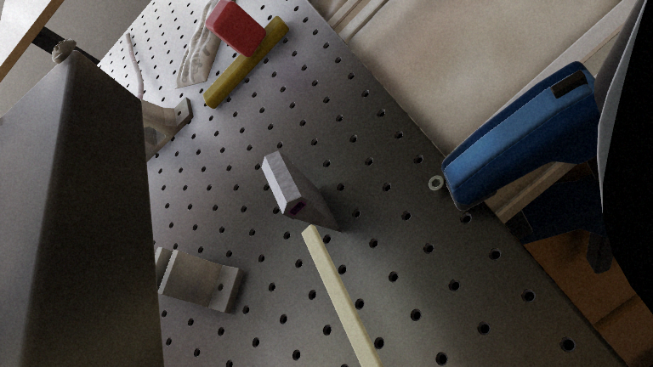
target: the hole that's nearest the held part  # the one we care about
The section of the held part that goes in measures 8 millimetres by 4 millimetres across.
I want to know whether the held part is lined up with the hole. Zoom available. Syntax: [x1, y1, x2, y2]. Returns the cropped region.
[240, 160, 350, 270]
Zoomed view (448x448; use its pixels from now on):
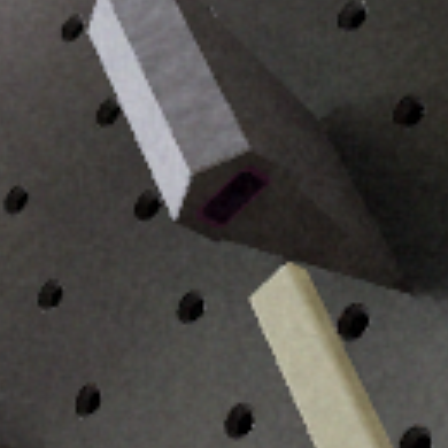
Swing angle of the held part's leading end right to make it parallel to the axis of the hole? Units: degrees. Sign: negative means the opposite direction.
-1
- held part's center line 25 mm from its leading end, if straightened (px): [348, 428]
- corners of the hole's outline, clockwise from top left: [198, 212], [244, 169], [267, 182], [222, 225]
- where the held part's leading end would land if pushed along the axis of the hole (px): [223, 173]
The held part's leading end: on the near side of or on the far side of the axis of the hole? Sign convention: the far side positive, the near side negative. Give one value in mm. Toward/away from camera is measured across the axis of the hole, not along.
-5
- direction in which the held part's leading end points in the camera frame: [-0.35, -0.63, 0.69]
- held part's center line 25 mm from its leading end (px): [345, 427]
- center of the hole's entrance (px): [233, 197]
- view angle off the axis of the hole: 48°
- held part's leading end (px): [276, 282]
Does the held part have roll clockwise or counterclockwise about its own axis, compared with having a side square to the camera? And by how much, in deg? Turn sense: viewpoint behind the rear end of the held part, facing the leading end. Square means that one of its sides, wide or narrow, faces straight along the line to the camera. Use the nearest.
counterclockwise, 27°
